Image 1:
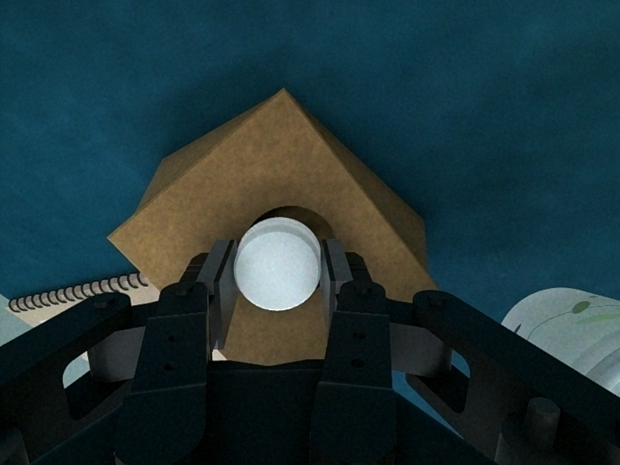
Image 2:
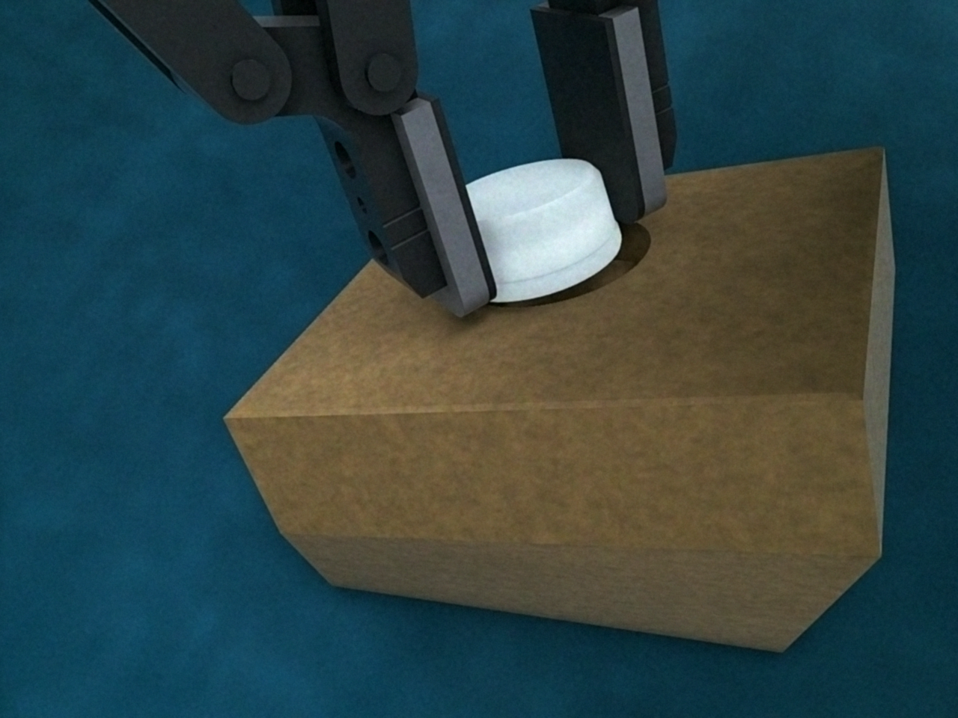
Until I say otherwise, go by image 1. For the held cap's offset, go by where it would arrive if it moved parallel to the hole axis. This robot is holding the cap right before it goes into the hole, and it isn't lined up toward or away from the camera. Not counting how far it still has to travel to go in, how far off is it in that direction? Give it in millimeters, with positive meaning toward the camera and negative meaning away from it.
-1 mm
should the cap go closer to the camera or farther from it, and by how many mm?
closer to the camera, 1 mm
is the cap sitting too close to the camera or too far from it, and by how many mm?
too far from the camera, 1 mm
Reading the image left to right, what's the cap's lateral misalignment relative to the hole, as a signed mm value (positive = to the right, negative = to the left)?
-4 mm
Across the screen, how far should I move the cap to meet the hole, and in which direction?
4 mm to the right
